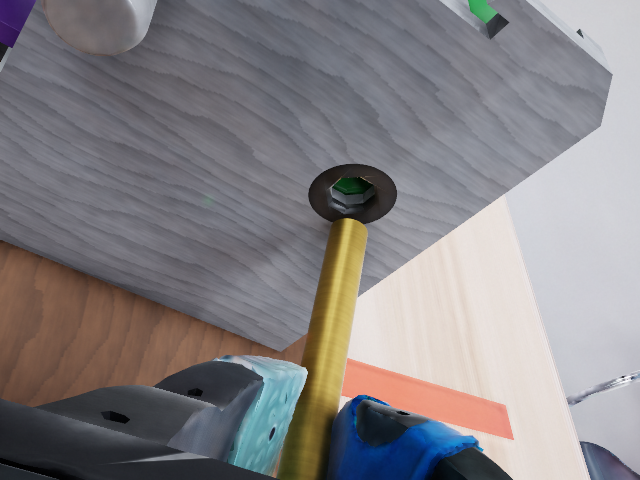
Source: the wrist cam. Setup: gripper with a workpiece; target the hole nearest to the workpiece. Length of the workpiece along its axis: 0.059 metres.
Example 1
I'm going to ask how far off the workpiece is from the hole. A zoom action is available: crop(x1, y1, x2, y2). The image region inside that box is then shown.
crop(220, 150, 450, 380)
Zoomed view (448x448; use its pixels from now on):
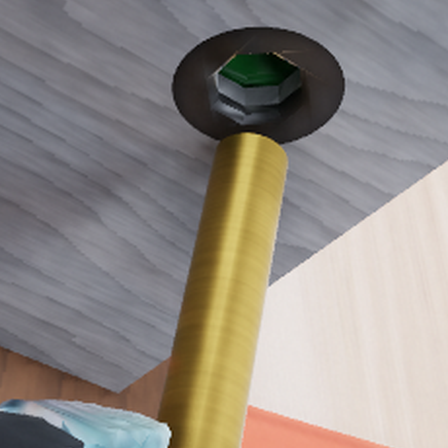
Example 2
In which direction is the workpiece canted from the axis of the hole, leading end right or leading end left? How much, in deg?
8° right
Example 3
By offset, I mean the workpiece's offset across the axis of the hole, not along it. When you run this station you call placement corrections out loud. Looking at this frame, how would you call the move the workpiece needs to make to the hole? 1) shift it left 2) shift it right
2
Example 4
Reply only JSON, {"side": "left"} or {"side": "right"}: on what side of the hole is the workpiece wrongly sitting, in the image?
{"side": "left"}
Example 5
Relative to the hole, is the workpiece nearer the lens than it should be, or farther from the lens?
Farther
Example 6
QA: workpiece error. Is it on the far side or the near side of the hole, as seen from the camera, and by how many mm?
Far side, 7.9 mm
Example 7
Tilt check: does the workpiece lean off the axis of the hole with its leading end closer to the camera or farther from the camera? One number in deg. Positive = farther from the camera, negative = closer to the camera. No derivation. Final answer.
1
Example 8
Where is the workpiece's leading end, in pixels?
(251, 154)
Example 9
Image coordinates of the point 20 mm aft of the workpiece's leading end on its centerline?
(223, 304)
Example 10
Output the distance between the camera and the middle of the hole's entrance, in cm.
14.0 cm
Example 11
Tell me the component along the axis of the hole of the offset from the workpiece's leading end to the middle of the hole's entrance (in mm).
2.2
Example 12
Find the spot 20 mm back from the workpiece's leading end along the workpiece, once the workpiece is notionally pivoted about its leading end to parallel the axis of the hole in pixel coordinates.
(250, 307)
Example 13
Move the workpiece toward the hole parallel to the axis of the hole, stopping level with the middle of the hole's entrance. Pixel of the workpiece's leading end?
(252, 139)
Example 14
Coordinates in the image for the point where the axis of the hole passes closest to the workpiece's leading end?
(258, 104)
